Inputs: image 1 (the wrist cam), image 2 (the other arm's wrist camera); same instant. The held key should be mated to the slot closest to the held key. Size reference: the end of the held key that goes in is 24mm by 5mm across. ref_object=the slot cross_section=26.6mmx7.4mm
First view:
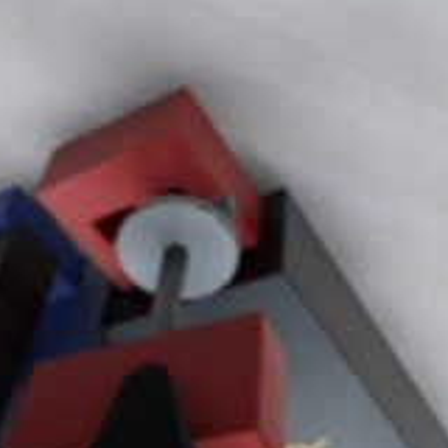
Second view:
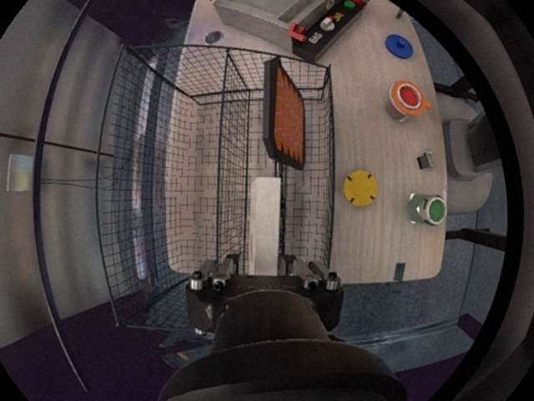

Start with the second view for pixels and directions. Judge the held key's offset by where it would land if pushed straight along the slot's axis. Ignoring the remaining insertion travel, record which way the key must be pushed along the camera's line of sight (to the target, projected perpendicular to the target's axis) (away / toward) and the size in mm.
Away, 2.4 mm

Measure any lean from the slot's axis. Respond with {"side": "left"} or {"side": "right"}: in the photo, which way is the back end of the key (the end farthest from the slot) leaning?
{"side": "right"}

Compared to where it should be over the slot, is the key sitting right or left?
right

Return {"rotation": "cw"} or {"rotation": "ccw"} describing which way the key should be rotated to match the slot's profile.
{"rotation": "ccw"}
